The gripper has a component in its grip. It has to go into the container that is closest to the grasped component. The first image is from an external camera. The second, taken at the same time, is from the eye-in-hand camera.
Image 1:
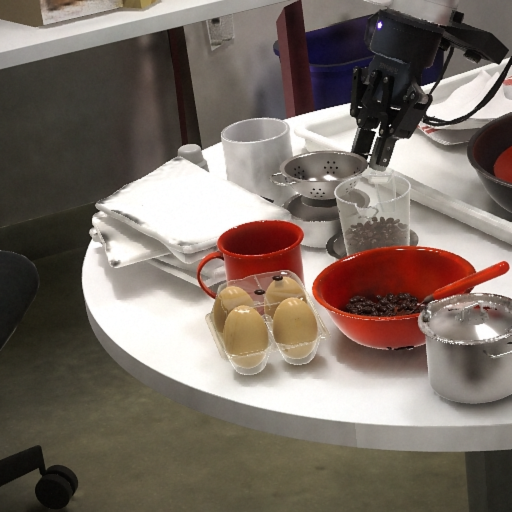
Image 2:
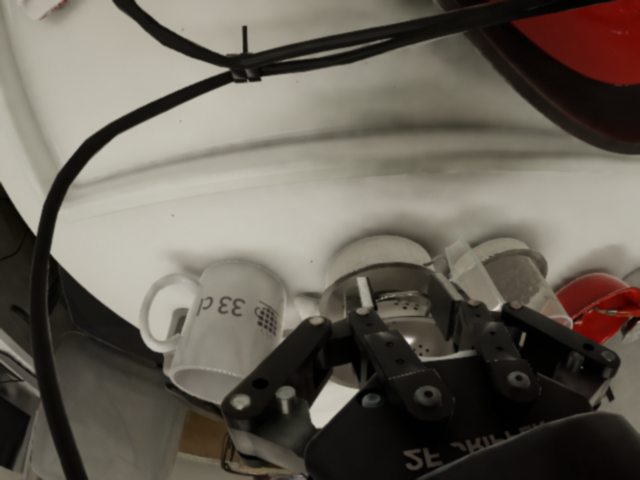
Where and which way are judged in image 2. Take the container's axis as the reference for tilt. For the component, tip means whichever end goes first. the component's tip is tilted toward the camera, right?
no
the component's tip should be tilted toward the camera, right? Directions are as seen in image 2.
yes
